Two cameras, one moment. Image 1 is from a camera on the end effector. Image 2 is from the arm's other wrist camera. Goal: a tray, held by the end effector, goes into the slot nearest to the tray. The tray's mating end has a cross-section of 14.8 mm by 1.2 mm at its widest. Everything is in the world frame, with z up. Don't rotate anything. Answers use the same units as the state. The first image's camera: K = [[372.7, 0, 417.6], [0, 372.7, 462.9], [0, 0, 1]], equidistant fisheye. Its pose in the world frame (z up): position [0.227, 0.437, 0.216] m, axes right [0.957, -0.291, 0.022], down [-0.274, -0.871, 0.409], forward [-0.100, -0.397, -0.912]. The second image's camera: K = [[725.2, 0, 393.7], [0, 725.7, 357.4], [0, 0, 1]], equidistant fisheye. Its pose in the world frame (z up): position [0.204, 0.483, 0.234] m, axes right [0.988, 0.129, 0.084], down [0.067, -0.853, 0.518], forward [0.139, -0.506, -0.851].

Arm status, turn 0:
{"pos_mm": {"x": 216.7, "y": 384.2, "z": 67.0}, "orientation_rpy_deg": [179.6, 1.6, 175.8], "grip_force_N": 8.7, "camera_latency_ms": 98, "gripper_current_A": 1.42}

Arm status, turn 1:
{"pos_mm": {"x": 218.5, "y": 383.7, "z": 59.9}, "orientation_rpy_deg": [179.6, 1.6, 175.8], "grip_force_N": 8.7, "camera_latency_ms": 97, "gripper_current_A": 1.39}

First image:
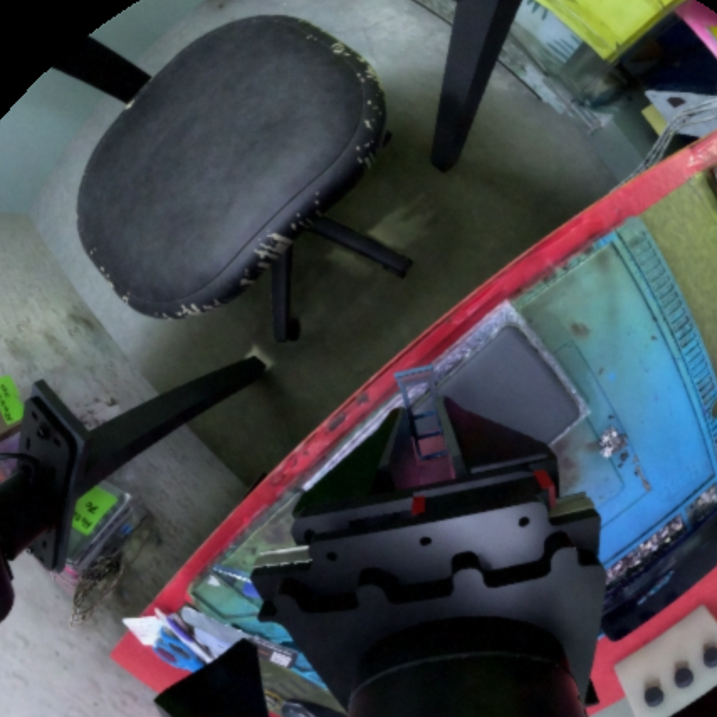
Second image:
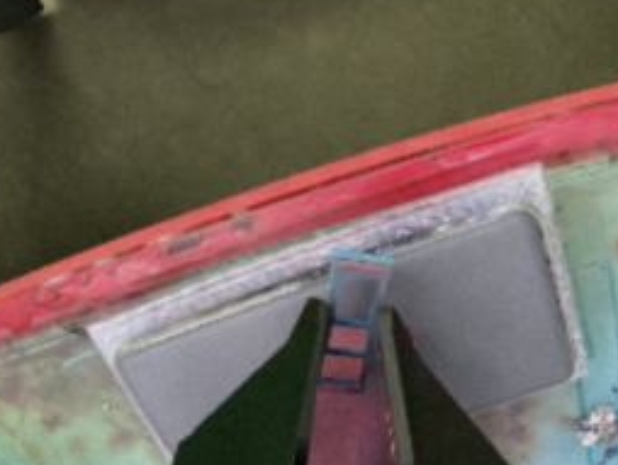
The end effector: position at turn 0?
{"x": 216.7, "y": 384.2, "z": 67.0}
